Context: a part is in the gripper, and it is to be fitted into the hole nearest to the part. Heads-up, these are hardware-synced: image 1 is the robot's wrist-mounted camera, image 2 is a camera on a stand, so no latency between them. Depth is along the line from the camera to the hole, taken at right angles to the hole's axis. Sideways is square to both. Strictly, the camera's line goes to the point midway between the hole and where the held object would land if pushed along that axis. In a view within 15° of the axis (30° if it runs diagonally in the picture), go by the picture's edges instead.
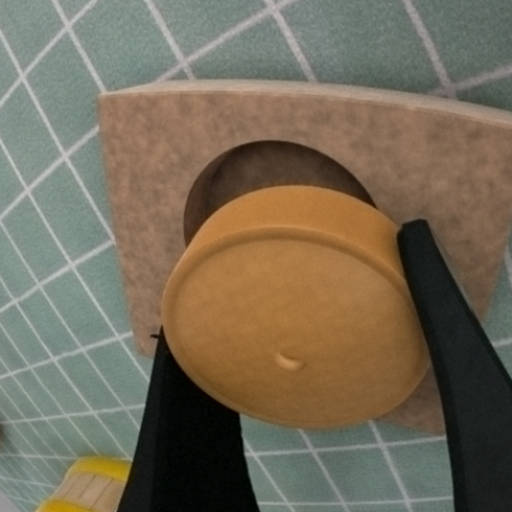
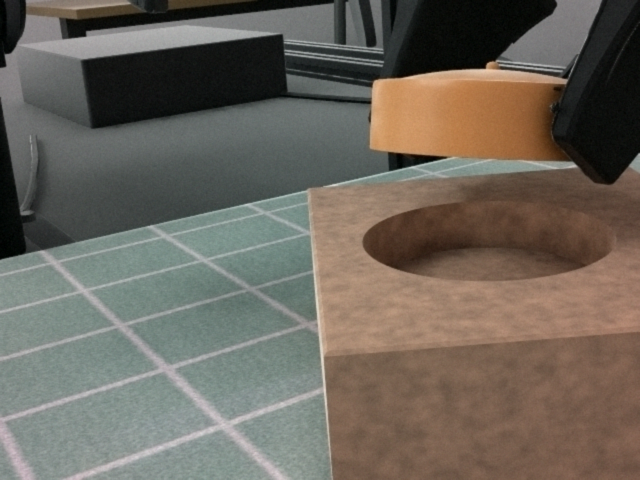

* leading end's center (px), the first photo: (303, 299)
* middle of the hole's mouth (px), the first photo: (278, 248)
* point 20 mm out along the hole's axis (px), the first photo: (250, 280)
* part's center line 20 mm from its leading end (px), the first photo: (290, 356)
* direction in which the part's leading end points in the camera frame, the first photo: [0.19, -0.67, 0.72]
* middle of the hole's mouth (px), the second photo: (486, 236)
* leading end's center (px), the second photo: (487, 153)
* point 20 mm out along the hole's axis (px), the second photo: (485, 159)
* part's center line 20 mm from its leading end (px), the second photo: (492, 76)
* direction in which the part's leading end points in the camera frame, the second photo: [-0.04, 0.99, 0.14]
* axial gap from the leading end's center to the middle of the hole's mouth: 0.0181 m
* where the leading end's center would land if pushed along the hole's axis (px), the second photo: (487, 219)
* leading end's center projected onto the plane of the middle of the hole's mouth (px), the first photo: (322, 267)
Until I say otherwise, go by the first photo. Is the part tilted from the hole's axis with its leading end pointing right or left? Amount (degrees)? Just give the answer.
left, 11.9 degrees
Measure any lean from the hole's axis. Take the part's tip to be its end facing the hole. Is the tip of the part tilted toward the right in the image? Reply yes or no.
no
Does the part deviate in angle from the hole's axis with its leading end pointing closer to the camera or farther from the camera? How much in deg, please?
closer, 0.9 degrees
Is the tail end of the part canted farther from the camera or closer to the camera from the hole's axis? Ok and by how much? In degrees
farther, 0.9 degrees
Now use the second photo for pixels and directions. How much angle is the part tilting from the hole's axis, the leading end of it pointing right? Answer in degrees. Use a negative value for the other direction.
-4.3
